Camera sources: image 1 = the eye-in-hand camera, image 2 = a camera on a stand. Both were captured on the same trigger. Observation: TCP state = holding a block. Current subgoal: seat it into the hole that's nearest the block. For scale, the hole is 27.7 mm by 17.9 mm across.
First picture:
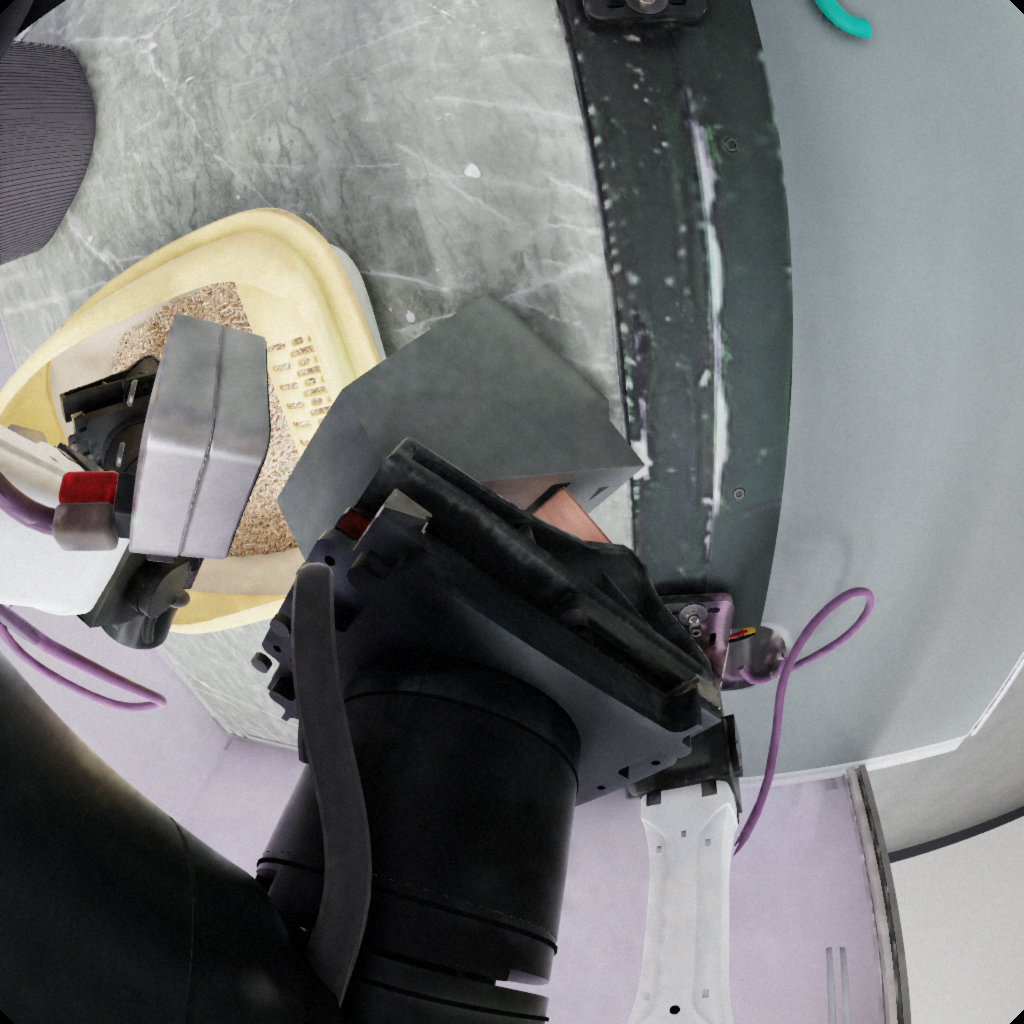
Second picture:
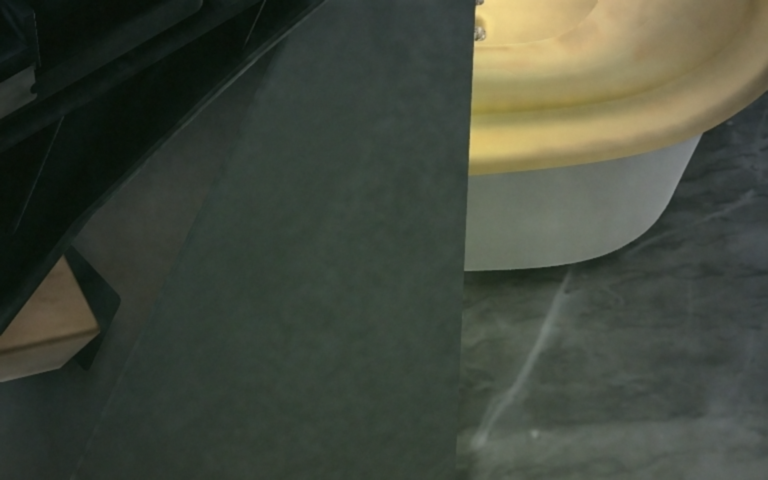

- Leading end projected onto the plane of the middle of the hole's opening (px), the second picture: [62, 292]
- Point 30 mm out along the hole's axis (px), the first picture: [580, 560]
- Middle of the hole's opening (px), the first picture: [540, 503]
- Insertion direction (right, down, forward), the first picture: [-0.55, -0.80, 0.25]
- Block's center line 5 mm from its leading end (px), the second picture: [34, 297]
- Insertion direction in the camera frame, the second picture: [0.65, -0.05, 0.76]
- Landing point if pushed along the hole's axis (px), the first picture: [540, 503]
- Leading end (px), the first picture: [543, 507]
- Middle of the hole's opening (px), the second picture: [63, 292]
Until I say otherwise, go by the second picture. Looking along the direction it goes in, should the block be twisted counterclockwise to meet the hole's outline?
Yes.
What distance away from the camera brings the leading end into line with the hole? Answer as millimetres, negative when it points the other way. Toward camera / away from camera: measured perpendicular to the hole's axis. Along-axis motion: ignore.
0
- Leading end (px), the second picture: [54, 293]
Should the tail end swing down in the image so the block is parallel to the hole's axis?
No
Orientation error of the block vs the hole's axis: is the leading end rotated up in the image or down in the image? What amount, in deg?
5° up
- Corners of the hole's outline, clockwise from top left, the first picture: [508, 524], [552, 484], [572, 482], [530, 519]
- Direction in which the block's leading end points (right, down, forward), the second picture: [0.64, -0.14, 0.76]
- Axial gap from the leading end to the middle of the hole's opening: 2 mm
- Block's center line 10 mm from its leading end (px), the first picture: [558, 525]
